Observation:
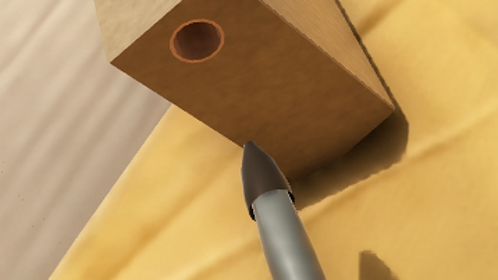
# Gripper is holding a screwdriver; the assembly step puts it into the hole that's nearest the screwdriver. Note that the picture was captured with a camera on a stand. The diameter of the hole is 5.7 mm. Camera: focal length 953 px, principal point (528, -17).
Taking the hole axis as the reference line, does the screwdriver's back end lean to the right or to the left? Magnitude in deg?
0 degrees

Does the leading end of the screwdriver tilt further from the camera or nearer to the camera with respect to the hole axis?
nearer

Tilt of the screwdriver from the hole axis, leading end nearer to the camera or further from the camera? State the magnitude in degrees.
nearer, 3 degrees

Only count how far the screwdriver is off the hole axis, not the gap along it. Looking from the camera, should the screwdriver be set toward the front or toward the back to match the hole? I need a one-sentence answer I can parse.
It should be set toward the front.

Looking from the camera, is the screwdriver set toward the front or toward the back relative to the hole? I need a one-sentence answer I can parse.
It is set toward the back.
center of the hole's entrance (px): (197, 41)
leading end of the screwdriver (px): (249, 144)
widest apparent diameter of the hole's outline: 50 px
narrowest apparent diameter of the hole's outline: 37 px
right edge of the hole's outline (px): (220, 33)
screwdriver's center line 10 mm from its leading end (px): (271, 205)
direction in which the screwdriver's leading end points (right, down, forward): [-0.46, -0.55, 0.70]
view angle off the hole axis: 36 degrees
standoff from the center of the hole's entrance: 13.2 mm
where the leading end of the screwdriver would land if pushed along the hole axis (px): (225, 78)
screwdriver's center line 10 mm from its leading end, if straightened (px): (270, 203)
